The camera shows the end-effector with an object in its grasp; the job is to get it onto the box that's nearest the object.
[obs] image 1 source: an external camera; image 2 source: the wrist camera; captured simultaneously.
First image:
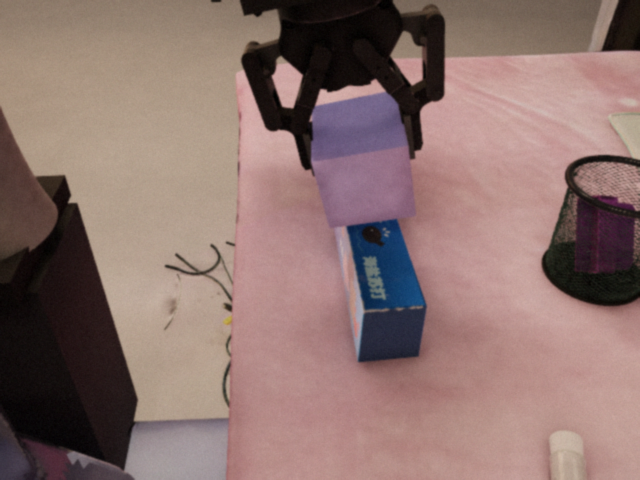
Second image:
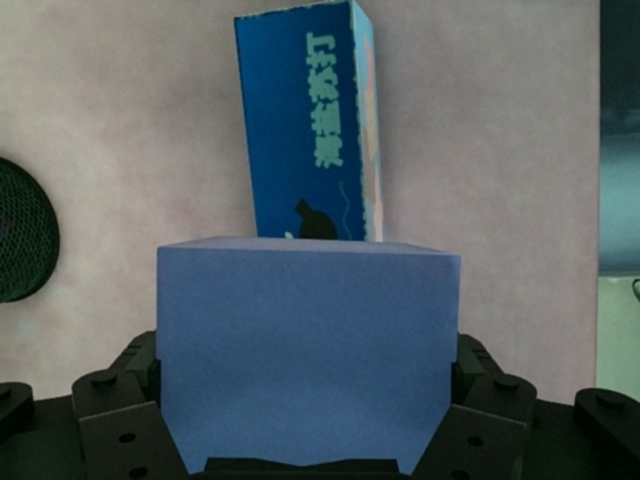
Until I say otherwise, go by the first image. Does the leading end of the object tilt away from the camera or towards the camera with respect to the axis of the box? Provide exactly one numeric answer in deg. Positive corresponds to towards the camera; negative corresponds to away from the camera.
-12
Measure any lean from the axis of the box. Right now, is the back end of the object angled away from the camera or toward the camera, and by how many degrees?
Toward the camera, 12 degrees
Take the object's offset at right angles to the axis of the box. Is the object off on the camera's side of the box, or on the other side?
the other side
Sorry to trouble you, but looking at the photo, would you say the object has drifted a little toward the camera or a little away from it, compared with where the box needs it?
away
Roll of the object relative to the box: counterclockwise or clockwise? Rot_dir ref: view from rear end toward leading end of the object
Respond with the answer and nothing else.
Clockwise
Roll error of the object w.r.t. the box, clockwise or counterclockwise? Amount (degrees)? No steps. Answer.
Clockwise, 6°
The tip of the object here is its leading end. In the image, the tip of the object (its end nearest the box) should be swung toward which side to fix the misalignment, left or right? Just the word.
left
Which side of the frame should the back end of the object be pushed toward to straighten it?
Right
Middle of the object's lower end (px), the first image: [369, 192]
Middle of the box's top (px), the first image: [371, 220]
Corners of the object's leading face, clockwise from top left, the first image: [328, 171], [407, 159], [416, 216], [329, 229]
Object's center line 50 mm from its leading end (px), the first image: [360, 145]
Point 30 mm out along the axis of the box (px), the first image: [373, 190]
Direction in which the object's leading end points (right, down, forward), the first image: [0.20, 0.66, 0.72]
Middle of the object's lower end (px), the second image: [308, 335]
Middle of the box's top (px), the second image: [315, 286]
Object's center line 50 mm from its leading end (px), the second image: [305, 376]
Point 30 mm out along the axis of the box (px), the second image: [297, 311]
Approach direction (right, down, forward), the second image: [0.20, -0.21, 0.96]
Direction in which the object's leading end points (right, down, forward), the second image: [-0.01, -0.03, 1.00]
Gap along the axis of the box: 20.0 mm
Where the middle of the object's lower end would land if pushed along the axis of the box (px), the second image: [319, 316]
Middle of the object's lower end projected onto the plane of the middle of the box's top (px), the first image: [368, 212]
